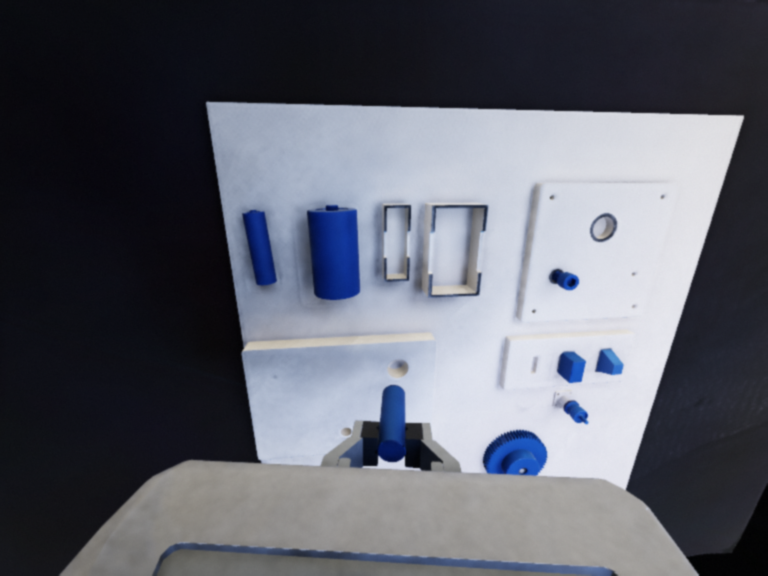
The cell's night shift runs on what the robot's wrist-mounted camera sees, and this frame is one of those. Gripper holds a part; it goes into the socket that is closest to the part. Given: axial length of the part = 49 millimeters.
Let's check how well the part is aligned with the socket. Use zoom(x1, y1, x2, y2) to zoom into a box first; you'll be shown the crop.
zoom(330, 310, 510, 490)
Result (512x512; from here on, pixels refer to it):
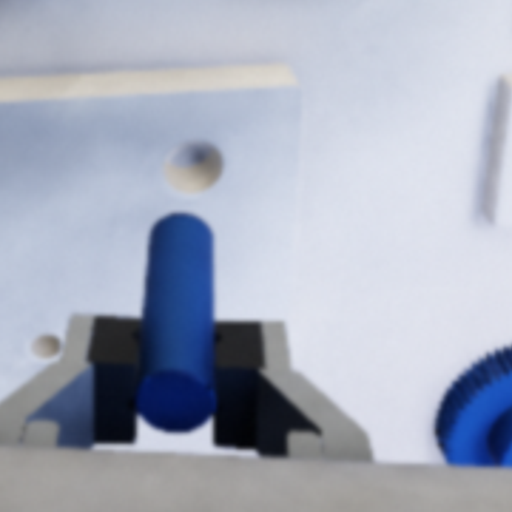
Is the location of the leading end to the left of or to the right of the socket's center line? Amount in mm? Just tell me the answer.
left, 7.7 mm
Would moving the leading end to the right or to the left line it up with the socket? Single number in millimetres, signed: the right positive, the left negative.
7.7
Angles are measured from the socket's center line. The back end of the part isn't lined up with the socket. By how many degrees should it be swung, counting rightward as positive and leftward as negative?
+10°
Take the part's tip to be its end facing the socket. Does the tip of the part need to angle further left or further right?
Further left
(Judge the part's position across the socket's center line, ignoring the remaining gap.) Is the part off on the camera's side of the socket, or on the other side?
the camera's side
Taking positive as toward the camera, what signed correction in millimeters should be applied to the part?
-8.0 mm
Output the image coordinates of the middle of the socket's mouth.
x=193, y=167
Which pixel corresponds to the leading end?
x=181, y=239
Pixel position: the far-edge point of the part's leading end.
x=188, y=265
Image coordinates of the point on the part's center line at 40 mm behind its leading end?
x=176, y=366
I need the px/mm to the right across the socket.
3.5
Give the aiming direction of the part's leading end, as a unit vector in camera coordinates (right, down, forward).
[0.05, -0.33, 0.94]
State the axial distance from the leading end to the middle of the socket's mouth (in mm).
39.7 mm
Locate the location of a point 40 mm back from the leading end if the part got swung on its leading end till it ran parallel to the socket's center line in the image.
x=210, y=364
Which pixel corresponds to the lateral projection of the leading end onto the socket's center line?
x=219, y=257
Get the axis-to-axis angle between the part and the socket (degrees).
10°
